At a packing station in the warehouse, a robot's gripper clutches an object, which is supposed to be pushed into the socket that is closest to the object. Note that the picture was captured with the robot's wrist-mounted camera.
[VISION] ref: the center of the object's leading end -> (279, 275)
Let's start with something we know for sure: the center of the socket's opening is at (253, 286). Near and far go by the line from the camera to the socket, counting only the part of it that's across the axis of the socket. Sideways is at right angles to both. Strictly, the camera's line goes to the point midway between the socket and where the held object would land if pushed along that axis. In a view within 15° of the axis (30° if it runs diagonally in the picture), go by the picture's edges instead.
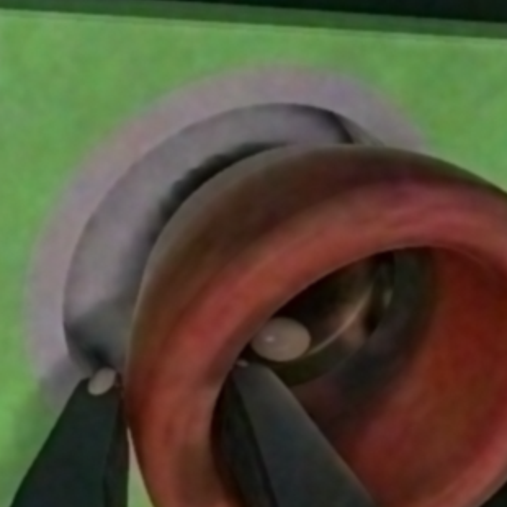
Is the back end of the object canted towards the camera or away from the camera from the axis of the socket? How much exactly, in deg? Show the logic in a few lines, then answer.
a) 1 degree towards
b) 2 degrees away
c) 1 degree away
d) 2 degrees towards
Leading end at (279, 275)
30 mm back along its center line: (374, 397)
If it were straight, that would be at (376, 389)
The difference has a component of 5.2 px away from the camera
At about 4.99 px/mm, that's 5.2 / 4.99 = 1.0 mm
Its back end leans asin(1.0 / 30) = 2° that way, so its leading end points towards the camera
Answer: b
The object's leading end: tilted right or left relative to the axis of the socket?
Right
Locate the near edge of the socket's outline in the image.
(144, 153)
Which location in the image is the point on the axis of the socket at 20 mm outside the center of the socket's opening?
(306, 355)
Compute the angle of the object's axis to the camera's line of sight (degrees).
44
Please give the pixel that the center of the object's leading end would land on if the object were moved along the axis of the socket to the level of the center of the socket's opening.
(273, 268)
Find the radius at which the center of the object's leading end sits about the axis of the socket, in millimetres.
5.0
